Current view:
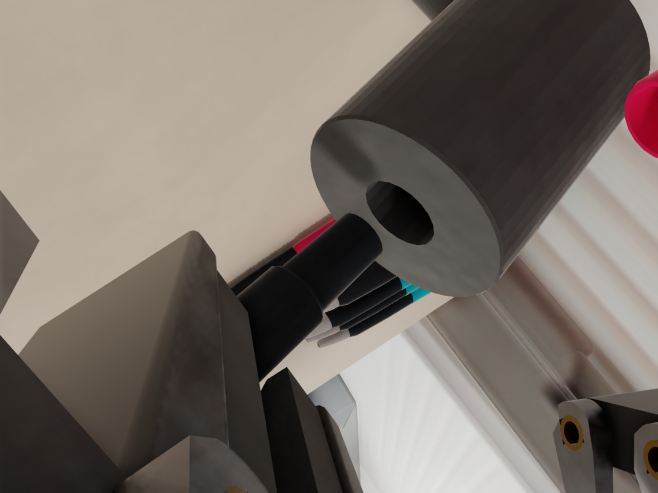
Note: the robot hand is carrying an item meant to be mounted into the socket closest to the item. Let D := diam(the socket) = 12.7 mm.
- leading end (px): (361,235)
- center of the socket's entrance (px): (399,213)
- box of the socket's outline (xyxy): [366, 181, 433, 245]
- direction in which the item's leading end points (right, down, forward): [0.68, -0.60, 0.43]
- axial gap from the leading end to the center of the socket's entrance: 8.1 mm
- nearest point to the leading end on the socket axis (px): (367,248)
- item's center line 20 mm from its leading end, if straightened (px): (272,331)
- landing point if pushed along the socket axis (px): (394,200)
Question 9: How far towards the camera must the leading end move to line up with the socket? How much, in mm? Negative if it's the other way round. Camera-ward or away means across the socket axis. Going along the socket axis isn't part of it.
-2.1
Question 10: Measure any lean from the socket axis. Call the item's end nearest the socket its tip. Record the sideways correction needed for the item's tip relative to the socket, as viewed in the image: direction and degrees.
Left, 5°
